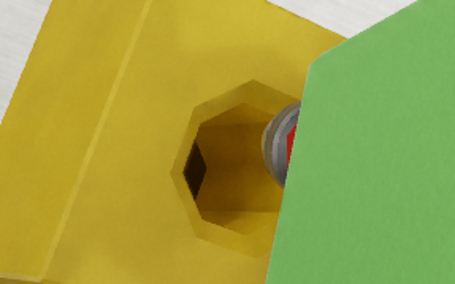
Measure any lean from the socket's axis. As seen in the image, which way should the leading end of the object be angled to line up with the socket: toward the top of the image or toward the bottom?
bottom
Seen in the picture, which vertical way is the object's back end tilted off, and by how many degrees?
Down, 8°
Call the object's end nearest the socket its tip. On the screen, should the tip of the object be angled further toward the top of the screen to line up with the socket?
No
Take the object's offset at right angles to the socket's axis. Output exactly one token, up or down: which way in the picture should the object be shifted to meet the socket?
down
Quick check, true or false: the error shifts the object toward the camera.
False
